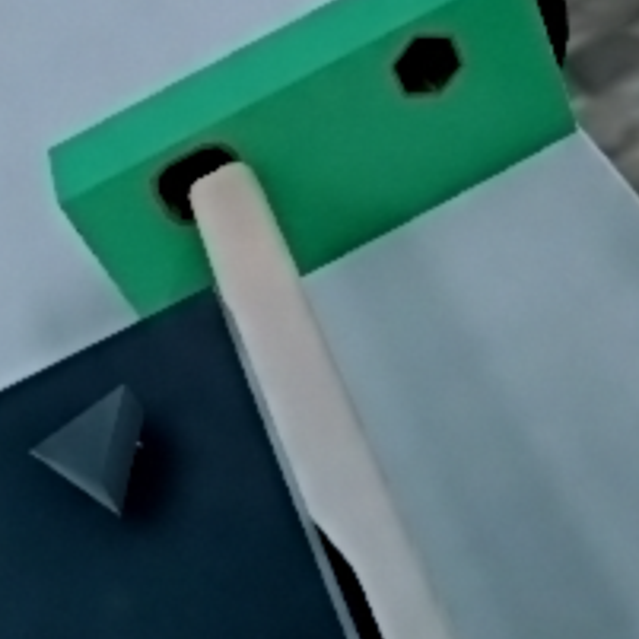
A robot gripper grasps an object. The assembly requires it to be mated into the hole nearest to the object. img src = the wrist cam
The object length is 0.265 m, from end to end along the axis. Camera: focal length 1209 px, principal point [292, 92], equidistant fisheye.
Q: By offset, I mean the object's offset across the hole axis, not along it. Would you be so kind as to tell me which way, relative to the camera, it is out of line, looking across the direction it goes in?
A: Away from the camera
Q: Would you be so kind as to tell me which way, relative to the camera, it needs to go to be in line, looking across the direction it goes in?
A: Toward the camera
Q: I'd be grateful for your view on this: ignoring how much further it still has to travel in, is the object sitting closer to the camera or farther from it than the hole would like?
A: farther
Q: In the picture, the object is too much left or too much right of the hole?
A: Too much right
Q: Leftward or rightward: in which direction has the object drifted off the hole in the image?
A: Rightward
